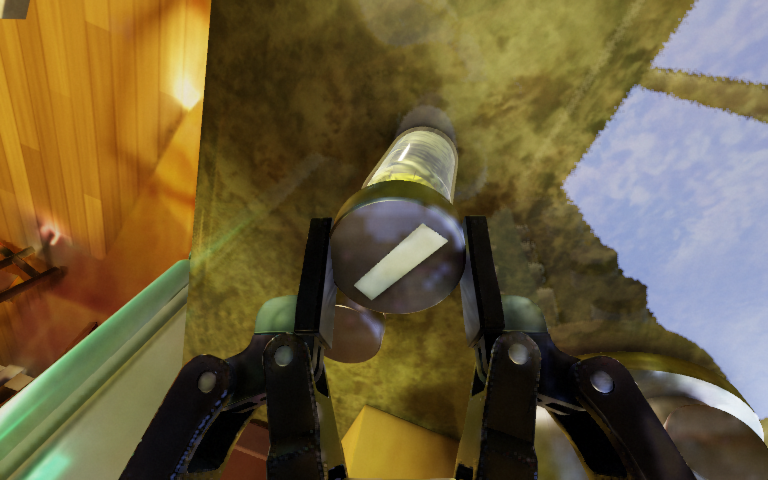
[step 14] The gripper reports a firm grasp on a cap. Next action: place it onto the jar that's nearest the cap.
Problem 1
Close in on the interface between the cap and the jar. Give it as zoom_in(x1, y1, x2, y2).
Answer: zoom_in(240, 90, 500, 350)
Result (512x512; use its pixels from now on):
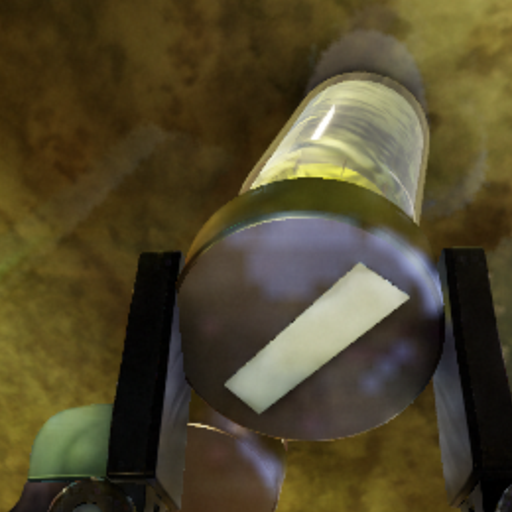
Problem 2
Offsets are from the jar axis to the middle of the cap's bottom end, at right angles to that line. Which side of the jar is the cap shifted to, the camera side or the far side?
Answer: The camera side, 6 mm.
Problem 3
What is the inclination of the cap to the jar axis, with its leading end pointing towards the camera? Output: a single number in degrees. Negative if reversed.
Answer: -1
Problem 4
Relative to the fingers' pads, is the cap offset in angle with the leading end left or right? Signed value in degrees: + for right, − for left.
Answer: +3
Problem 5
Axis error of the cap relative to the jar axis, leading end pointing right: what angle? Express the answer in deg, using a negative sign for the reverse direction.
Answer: -6
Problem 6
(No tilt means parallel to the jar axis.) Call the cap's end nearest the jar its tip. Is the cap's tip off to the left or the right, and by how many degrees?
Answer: The left, 6°
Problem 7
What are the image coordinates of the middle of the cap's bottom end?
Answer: [310, 297]
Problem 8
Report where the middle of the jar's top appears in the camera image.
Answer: [315, 254]
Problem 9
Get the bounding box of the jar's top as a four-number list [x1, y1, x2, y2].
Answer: [228, 169, 406, 330]
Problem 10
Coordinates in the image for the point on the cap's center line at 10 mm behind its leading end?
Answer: [308, 329]
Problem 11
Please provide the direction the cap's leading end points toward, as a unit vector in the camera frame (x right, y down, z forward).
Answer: [0.07, -0.51, 0.86]
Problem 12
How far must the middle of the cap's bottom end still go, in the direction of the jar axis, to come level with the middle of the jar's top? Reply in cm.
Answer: 2.8 cm
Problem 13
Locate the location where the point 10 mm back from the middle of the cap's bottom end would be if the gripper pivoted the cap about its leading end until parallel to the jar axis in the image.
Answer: [302, 328]
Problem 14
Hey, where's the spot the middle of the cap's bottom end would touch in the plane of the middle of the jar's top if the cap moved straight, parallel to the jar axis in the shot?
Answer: [329, 231]
